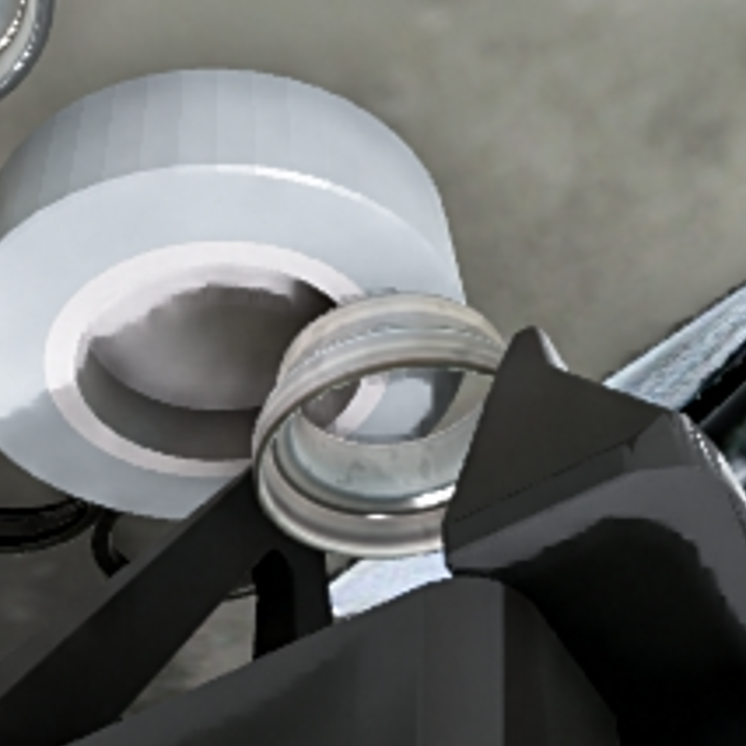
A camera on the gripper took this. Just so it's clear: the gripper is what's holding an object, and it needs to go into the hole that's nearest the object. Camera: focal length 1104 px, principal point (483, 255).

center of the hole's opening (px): (223, 370)
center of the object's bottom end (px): (394, 375)
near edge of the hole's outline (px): (208, 264)
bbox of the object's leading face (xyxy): [278, 290, 506, 450]
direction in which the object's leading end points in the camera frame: [-0.17, -0.64, 0.75]
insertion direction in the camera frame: [-0.17, -0.65, 0.74]
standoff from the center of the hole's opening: 3 mm
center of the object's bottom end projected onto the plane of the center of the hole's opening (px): (392, 361)
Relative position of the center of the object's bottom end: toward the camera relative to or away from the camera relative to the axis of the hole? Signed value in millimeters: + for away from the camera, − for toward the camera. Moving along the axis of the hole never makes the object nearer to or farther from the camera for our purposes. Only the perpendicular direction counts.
1
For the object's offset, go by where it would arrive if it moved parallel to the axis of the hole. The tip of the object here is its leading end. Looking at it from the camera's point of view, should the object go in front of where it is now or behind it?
front
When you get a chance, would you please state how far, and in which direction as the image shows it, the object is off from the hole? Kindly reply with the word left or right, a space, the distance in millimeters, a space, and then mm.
right 24 mm
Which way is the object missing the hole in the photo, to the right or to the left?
It's missing it to the right.
